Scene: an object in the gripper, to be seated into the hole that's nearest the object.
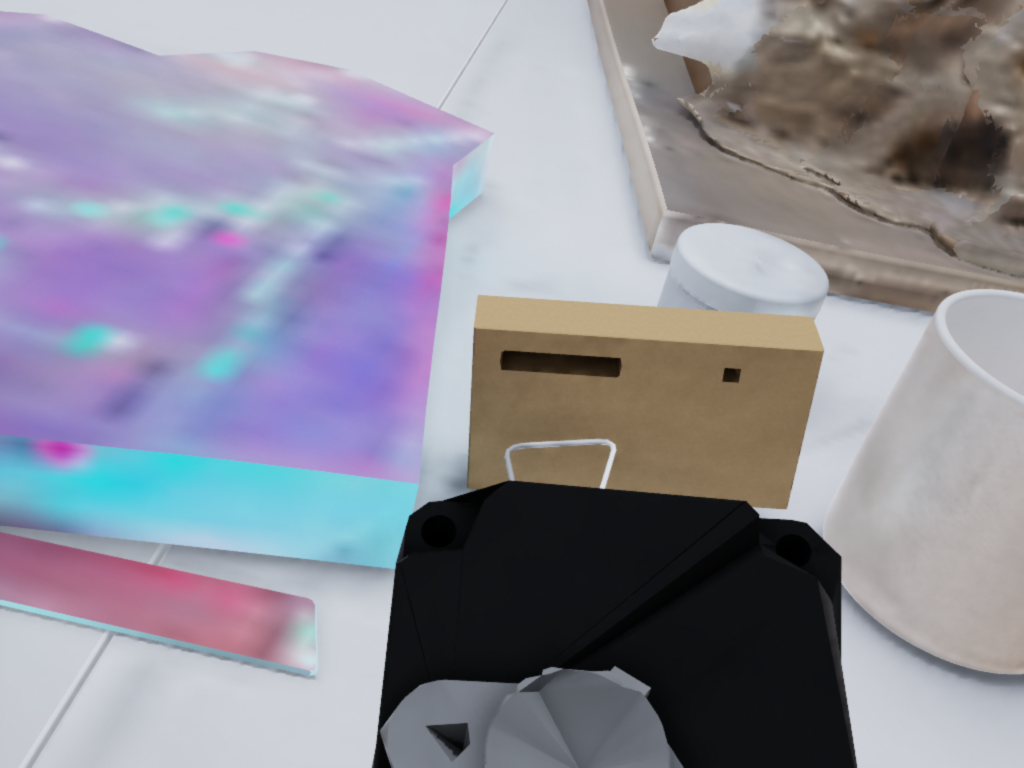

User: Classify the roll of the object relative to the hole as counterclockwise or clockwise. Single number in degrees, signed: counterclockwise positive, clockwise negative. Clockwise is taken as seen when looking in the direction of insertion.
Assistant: 9
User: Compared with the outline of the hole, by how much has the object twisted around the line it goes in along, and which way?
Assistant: Anticlockwise, 9°.
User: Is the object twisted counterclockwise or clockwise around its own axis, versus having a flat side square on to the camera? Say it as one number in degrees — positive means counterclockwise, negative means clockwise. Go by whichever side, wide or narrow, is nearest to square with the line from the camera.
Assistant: 7
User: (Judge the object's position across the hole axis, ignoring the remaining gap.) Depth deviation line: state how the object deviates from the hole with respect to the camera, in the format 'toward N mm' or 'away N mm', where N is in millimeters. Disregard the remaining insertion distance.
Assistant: away 6 mm
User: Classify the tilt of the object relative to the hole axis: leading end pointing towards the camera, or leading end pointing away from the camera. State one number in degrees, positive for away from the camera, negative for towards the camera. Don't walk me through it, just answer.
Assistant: 2
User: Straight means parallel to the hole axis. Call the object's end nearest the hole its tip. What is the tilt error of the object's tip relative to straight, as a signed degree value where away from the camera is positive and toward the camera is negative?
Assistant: +2°
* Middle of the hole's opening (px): (560, 364)
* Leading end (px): (560, 442)
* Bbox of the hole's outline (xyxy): [499, 350, 622, 377]
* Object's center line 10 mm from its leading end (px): (559, 461)
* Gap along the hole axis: 0.033 m
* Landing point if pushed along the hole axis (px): (560, 379)
